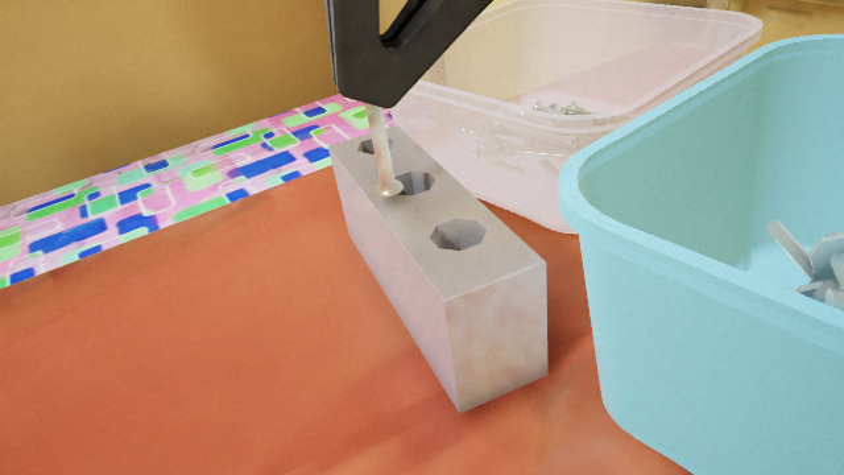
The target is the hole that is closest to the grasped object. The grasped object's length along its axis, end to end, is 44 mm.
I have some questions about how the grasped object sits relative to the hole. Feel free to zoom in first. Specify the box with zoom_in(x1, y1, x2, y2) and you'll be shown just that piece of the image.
zoom_in(310, 50, 500, 240)
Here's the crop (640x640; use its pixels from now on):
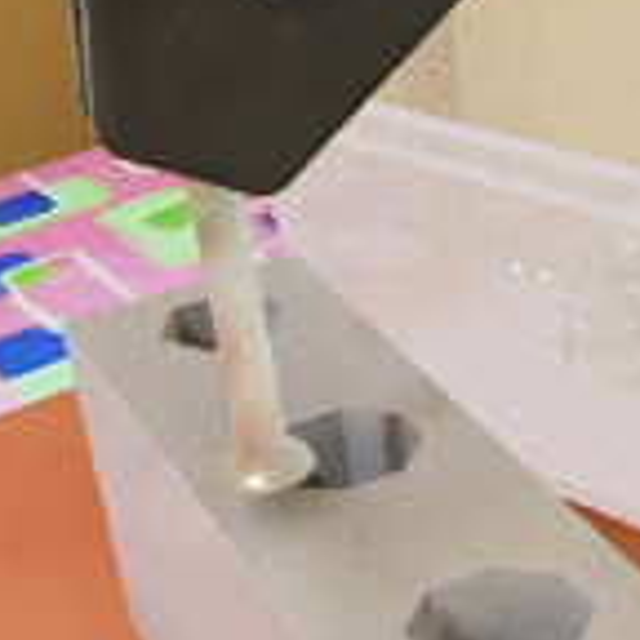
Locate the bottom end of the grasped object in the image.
(270, 478)
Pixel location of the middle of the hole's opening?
(341, 448)
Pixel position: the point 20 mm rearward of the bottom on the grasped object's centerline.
(226, 254)
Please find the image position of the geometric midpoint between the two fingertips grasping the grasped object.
(176, 165)
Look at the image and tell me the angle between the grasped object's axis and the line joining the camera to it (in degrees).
61.1°
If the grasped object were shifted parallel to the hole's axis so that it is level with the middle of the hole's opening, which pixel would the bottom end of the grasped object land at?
(273, 499)
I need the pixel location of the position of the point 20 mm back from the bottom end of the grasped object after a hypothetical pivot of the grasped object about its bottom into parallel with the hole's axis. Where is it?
(228, 254)
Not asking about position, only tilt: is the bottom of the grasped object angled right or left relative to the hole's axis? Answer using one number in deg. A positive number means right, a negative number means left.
0.5
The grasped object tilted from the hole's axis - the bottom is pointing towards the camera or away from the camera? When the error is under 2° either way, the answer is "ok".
ok
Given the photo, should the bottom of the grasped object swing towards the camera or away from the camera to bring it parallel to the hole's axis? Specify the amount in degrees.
away, 0.4°
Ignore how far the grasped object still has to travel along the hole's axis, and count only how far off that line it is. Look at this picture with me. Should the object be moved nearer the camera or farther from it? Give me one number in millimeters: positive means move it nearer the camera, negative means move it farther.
-7 mm
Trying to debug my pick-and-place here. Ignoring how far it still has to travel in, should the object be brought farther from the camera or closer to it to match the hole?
Farther
